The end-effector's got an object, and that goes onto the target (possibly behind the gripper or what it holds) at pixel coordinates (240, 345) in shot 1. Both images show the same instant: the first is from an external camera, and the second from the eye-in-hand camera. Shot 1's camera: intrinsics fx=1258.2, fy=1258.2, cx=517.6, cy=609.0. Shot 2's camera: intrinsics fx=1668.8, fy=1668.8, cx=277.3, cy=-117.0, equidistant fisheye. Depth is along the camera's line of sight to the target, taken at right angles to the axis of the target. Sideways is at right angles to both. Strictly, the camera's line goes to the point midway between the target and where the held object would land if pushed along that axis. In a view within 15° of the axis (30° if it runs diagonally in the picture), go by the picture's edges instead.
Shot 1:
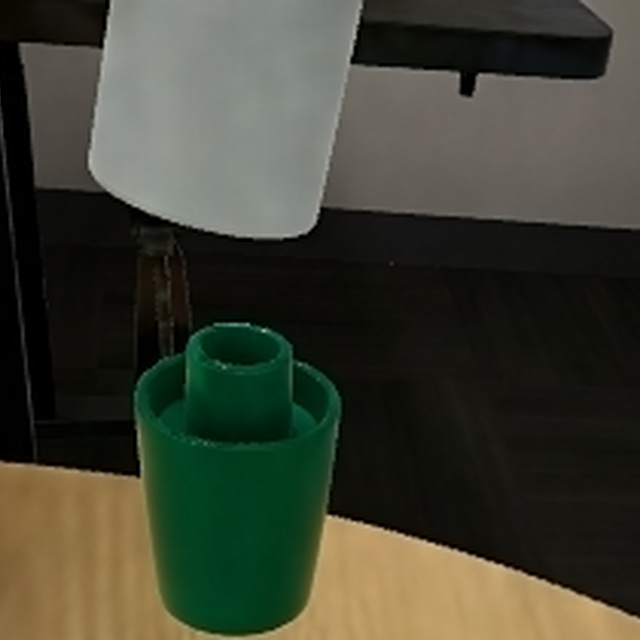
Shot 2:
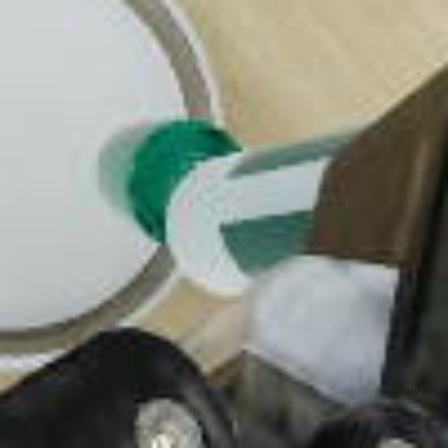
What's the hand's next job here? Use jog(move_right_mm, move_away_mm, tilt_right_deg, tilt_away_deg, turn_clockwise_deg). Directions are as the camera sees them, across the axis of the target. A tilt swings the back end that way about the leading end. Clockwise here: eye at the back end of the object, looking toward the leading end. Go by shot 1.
jog(3.1, 1.8, -9, -5, 0)
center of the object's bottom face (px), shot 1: (204, 197)
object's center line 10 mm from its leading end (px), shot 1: (226, 70)
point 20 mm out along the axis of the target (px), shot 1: (245, 120)
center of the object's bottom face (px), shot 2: (229, 226)
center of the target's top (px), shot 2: (202, 189)
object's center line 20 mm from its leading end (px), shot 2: (294, 215)
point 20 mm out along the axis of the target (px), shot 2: (253, 204)
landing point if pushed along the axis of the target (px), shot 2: (195, 214)
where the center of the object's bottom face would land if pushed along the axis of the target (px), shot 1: (204, 352)
